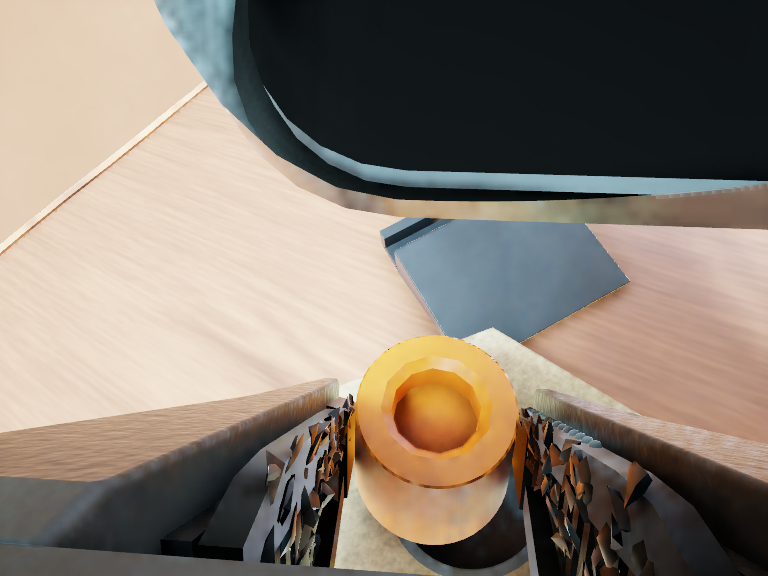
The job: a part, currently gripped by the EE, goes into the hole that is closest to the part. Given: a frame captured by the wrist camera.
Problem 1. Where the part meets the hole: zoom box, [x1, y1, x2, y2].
[240, 186, 630, 576]
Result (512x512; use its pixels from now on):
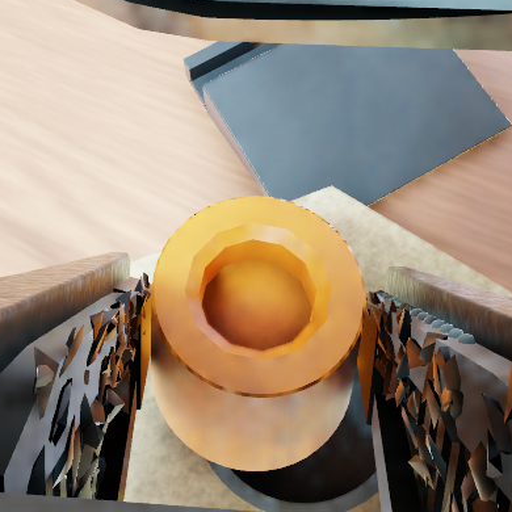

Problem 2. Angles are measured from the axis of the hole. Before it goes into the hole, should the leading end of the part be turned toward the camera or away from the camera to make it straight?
toward

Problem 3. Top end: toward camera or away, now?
toward

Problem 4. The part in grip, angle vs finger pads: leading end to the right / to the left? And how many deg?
Right, 1 degree

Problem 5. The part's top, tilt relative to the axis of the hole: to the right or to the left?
Right

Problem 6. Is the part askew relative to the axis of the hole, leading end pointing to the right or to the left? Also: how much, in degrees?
Left, 9 degrees

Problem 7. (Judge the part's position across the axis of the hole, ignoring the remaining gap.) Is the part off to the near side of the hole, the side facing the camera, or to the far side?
far

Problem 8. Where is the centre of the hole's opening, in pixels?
(299, 396)

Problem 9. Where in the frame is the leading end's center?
(250, 362)

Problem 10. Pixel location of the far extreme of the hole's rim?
(266, 312)

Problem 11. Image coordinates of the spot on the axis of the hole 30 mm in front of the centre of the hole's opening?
(274, 319)

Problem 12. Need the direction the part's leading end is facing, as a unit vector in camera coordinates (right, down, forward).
[0.04, 0.57, 0.82]

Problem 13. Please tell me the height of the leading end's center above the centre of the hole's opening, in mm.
13 mm

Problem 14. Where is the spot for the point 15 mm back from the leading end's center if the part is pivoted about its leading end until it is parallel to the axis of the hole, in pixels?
(232, 320)

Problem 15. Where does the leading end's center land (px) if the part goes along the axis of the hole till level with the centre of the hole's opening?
(263, 392)

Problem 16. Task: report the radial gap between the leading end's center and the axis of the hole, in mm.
6 mm
